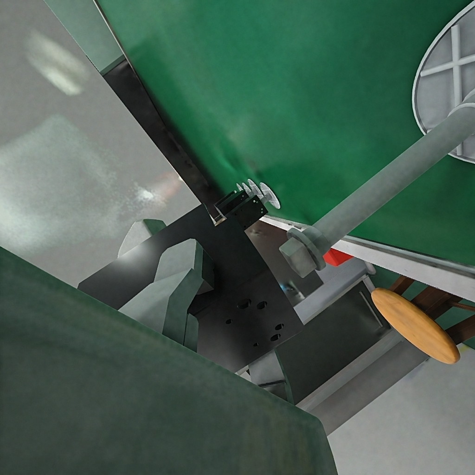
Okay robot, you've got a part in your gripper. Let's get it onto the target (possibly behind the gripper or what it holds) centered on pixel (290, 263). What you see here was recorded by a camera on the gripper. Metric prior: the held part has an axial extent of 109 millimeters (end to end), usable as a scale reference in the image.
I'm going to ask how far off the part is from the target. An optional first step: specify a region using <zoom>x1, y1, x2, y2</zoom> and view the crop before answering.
<zoom>160, 190, 330, 360</zoom>
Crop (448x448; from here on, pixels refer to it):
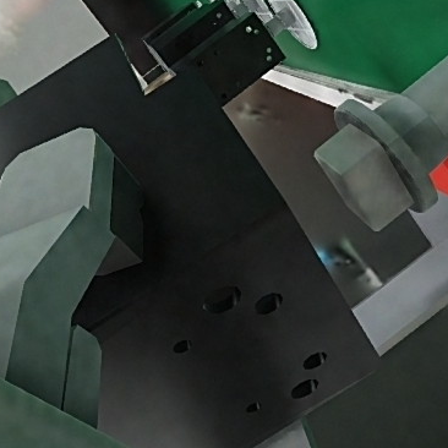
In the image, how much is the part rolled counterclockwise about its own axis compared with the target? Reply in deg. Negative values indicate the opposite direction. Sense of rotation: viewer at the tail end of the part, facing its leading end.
-12
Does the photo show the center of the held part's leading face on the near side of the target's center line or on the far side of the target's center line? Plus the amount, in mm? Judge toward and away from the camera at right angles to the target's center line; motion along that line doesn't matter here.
Near side, 5 mm
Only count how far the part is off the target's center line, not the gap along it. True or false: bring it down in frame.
True
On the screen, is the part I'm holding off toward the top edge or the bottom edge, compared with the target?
top
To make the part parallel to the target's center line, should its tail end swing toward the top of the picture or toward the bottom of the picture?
Down
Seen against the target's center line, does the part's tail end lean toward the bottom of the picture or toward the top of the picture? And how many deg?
Up, 5°
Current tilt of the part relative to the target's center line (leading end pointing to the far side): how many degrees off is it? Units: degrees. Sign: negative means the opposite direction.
0
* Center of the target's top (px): (343,193)
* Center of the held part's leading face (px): (292,220)
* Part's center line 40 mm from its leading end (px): (128,324)
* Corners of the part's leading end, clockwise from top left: (192,64), (285,201), (386,367), (295,230)
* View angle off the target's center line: 83°
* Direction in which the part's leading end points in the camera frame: [0.84, -0.54, -0.02]
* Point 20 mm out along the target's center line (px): (268,250)
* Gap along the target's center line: 12 mm
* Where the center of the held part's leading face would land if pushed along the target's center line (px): (339,184)
